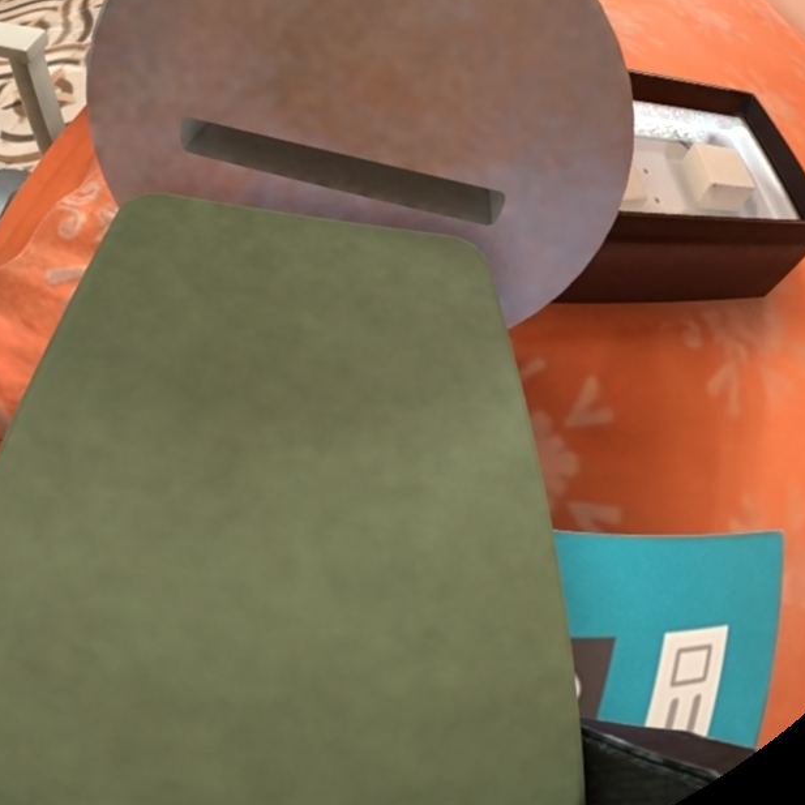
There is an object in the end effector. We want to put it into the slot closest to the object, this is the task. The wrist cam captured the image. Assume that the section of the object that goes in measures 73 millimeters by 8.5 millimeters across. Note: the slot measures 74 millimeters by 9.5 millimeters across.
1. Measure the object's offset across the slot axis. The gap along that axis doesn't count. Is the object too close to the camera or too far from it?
Too far
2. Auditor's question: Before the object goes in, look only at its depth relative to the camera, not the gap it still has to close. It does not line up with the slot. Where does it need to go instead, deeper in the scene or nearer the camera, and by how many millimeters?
Nearer the camera, 5.7 mm
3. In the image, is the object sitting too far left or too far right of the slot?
Left
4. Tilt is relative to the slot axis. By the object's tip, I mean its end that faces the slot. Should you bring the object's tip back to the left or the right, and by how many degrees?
The right, 10°
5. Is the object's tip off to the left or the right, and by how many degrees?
The left, 10°
